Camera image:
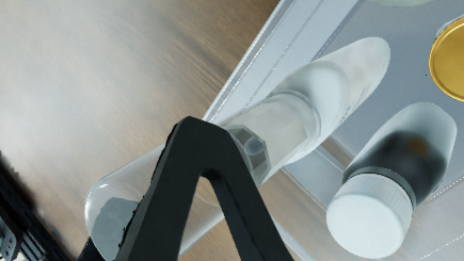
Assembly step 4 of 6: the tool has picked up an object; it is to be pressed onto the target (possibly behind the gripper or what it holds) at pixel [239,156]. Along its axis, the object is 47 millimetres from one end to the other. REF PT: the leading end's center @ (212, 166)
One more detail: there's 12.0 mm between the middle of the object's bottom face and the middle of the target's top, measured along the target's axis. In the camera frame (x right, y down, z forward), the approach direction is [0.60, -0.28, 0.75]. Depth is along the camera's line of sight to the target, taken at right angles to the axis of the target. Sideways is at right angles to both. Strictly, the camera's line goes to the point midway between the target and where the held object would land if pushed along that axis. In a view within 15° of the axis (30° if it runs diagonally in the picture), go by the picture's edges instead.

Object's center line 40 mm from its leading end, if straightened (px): (134, 219)

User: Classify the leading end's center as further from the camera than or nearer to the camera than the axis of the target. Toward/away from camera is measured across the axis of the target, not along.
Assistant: Further

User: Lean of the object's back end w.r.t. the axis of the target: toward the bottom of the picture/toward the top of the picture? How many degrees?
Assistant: Down, 0.9 deg
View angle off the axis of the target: 37.0 deg
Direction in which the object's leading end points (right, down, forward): [0.58, -0.29, 0.76]
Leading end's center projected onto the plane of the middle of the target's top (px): (230, 154)
